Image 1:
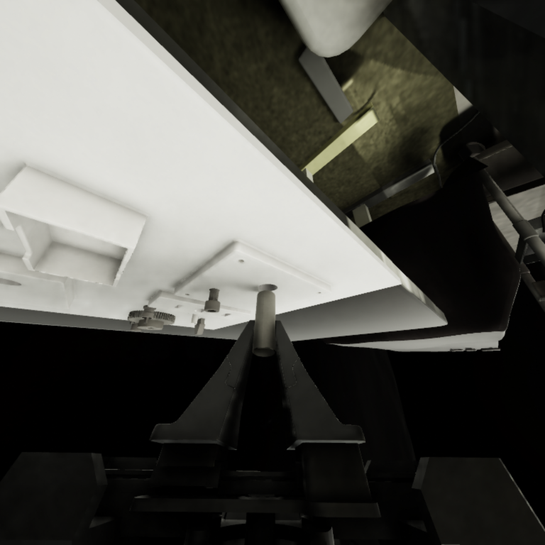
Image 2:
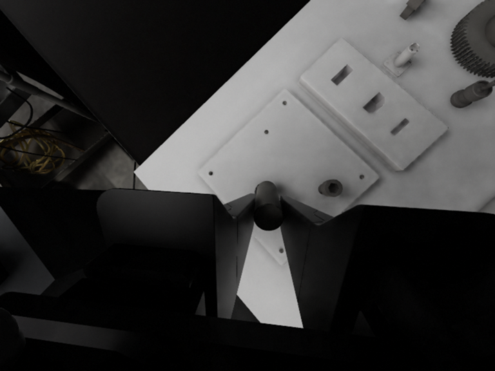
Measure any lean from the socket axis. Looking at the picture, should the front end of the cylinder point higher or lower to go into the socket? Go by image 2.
lower
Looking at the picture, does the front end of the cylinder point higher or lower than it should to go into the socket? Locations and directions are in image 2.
higher
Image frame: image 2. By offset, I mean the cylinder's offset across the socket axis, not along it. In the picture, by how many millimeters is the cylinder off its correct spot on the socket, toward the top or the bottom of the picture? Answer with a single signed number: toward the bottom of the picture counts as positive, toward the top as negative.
-1 mm
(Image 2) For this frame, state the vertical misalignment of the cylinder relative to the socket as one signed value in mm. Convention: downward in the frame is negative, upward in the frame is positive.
+1 mm
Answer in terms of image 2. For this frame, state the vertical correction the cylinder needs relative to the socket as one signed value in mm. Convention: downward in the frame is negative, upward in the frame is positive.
-1 mm
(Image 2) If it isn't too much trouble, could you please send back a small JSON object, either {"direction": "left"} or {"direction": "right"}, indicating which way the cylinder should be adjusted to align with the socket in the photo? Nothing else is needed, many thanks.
{"direction": "left"}
